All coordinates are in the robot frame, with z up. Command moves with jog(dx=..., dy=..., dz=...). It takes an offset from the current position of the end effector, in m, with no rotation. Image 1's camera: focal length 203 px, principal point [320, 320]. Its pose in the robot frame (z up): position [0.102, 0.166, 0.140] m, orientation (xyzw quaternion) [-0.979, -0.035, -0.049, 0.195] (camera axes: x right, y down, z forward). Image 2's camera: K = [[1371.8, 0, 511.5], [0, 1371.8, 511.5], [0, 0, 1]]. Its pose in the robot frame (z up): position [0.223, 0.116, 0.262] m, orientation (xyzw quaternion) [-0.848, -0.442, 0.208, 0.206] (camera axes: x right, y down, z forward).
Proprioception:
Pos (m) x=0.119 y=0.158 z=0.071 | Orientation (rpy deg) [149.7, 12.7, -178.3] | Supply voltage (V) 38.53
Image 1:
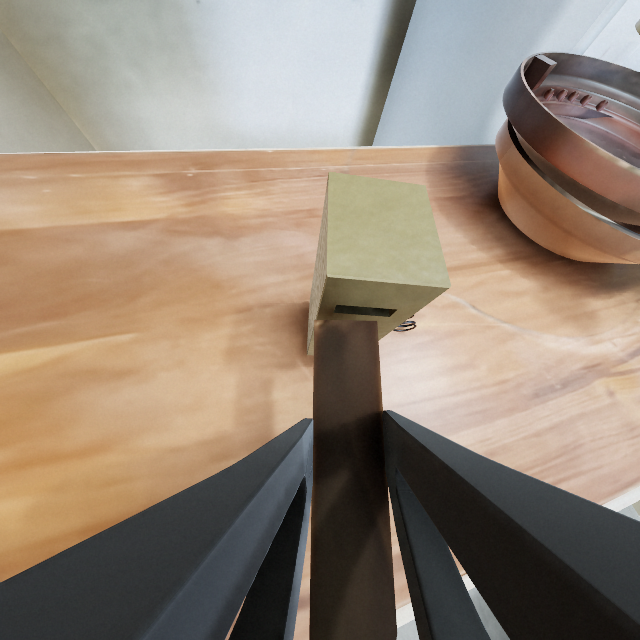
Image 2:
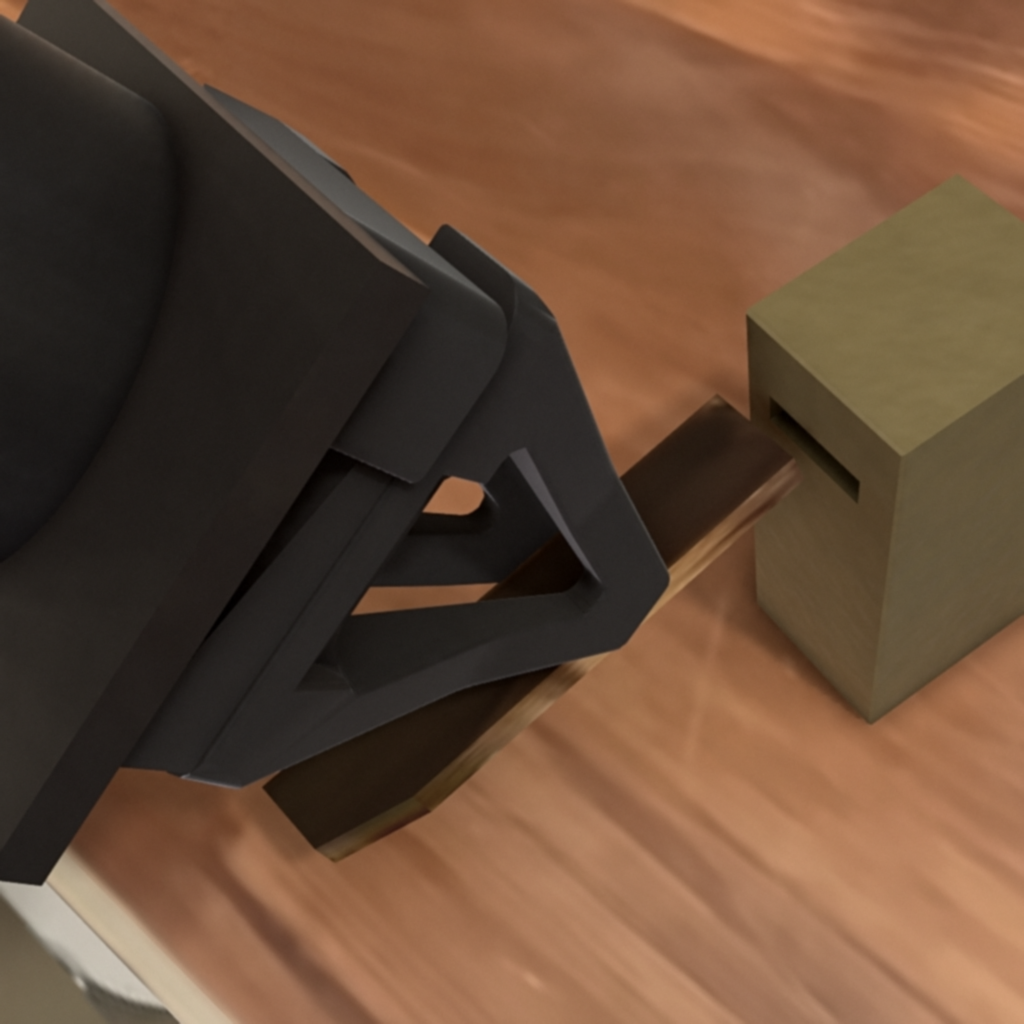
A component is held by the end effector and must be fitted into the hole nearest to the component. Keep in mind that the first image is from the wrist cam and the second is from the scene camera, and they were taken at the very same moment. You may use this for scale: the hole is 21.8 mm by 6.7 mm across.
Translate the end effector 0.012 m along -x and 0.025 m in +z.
jog(dx=-0.012, dy=0.000, dz=0.025)
